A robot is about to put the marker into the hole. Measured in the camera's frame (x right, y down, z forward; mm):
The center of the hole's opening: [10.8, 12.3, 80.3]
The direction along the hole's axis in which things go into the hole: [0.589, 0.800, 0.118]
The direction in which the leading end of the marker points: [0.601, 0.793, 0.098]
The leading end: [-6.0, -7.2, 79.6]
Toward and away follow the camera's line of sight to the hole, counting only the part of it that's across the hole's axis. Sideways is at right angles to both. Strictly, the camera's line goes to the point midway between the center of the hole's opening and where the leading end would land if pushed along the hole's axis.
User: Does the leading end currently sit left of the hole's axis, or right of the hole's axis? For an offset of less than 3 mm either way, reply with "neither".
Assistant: neither

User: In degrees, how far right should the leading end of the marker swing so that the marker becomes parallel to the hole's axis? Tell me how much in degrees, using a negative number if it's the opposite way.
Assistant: -1

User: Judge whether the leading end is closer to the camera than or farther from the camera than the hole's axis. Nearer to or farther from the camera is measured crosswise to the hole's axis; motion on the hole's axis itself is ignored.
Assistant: Farther

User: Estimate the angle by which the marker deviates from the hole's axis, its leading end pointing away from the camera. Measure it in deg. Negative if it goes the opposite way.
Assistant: -1
